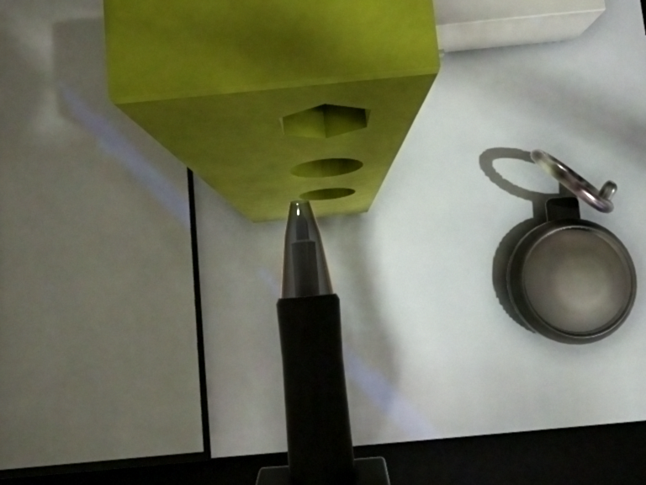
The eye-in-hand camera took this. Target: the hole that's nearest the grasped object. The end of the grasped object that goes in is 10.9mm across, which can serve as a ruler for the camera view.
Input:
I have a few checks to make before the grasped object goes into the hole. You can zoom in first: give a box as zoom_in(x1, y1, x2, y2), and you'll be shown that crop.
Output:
zoom_in(210, 110, 520, 420)
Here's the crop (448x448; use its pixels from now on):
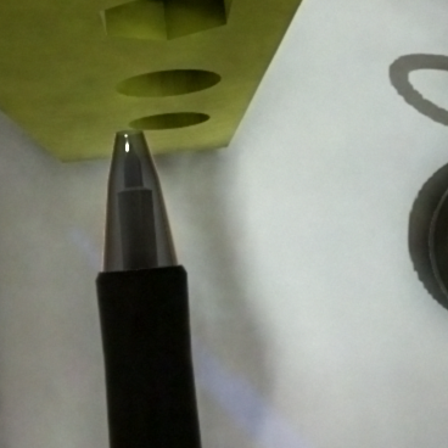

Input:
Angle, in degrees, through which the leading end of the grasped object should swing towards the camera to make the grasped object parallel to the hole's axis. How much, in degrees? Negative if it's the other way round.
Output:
0

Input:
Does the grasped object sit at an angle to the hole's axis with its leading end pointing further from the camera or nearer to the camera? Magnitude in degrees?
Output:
0 deg

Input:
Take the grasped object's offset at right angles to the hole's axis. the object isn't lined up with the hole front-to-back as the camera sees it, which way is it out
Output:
back, away from the camera

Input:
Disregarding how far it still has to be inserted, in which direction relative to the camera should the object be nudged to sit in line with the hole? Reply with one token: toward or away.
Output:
toward

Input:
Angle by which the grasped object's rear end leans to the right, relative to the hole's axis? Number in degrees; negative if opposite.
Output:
0
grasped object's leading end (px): [129, 132]
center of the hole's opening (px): [168, 84]
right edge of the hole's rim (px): [221, 79]
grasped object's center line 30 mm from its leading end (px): [149, 376]
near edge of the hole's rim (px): [168, 69]
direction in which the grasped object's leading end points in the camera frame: [-0.09, -0.99, 0.09]
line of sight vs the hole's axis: 76 deg
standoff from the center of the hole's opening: 4.8 mm
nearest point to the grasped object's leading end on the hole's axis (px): [171, 123]
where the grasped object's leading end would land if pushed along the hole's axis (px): [126, 94]
